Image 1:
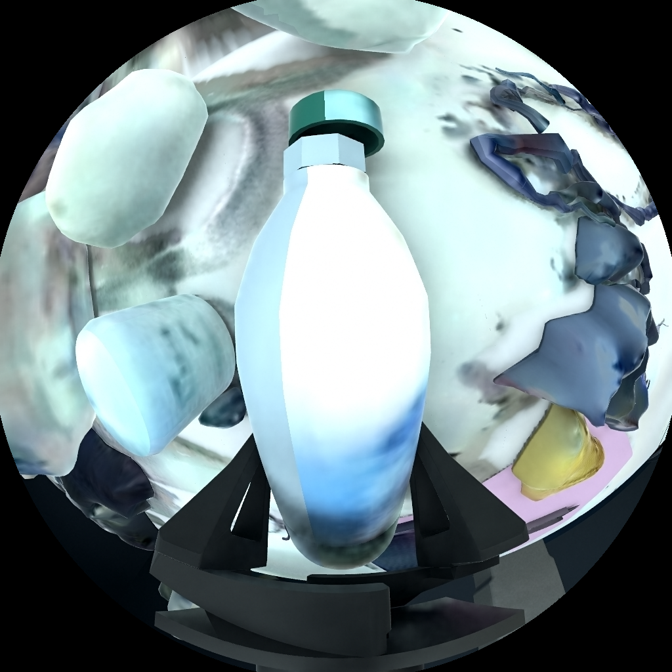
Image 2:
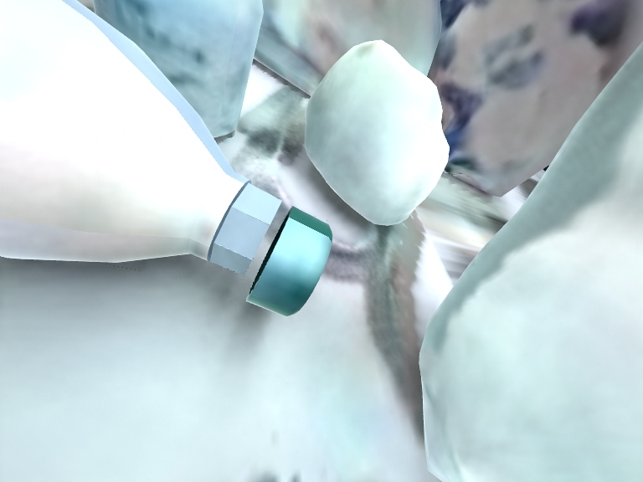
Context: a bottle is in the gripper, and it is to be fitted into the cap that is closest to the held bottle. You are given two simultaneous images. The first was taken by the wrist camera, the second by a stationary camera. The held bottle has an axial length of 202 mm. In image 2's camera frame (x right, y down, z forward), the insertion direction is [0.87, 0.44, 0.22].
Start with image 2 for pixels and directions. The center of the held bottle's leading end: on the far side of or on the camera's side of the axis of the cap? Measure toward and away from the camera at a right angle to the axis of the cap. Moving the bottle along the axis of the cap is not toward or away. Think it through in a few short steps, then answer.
Image 2: leading end at (264, 236), cap at (269, 251)
Image 1: leading end at (324, 152), cap at (336, 144)
Let g be the gap along the axis, d the offset away from image 2's camera, and s the offset downward in image 2
s ≈ -3.9 mm
In image 2 it looks 3.9 mm out along the axis: 1.0 g + 0.04 d = 3.9
In image 1 it looks -4.3 mm across the axis (right is positive): -0.53 d + 0.85 s = -4.3
Solving: g = 3.8 mm, d = 1.9 mm
Answer: Far side
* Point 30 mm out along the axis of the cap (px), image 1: (340, 219)
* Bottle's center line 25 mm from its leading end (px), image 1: (327, 216)
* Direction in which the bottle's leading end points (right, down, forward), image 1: [-0.04, -0.96, -0.28]
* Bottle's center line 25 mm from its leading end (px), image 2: (190, 201)
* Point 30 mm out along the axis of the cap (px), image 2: (178, 209)
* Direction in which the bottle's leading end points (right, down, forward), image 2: [0.87, 0.44, 0.22]
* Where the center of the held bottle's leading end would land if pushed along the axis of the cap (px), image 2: (274, 241)
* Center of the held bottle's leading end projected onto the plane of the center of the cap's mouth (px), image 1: (324, 144)

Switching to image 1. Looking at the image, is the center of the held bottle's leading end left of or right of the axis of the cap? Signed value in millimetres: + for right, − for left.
-4.3
